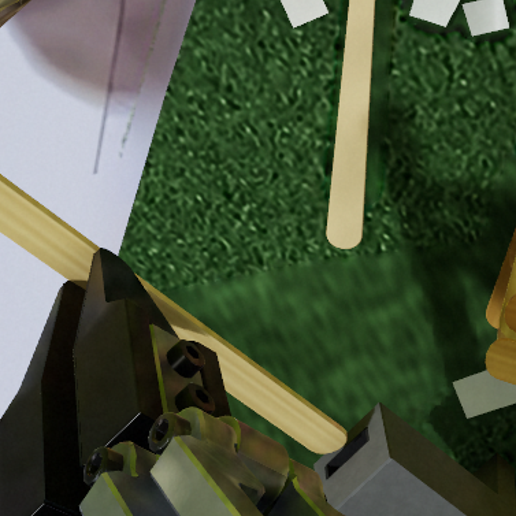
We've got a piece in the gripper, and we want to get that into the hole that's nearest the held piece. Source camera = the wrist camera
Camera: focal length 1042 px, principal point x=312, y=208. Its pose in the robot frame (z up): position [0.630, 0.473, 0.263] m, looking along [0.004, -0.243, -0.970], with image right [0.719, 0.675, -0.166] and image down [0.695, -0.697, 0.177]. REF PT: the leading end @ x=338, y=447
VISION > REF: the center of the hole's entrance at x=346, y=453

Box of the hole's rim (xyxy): [327, 429, 366, 477]
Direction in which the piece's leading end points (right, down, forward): [0.63, 0.57, 0.53]
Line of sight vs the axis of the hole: 64 degrees
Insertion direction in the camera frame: [0.74, 0.62, 0.28]
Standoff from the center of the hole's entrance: 2.5 mm
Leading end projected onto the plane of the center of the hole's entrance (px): x=346, y=453

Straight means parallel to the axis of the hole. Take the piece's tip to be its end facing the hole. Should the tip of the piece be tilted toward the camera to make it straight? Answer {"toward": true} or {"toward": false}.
{"toward": true}

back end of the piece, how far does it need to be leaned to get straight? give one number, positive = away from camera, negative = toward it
+16°

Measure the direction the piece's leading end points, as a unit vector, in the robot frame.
[0.85, -0.10, -0.52]

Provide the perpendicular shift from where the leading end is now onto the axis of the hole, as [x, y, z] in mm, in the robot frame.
[0.1, 0.2, 0.3]

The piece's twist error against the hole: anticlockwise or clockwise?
The twist error is clockwise.

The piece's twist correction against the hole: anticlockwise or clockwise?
The twist correction is anticlockwise.

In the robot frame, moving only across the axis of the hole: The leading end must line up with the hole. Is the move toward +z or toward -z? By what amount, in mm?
0.3 mm +z

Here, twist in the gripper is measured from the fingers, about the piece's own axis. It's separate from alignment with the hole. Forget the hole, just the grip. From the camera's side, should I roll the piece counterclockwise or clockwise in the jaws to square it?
counterclockwise

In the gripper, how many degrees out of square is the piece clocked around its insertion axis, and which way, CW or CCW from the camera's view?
12° CW

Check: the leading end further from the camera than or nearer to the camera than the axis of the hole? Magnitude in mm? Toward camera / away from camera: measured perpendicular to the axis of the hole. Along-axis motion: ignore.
0.3 mm further

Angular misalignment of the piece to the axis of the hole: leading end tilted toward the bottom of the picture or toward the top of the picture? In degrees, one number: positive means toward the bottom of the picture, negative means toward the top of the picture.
-1
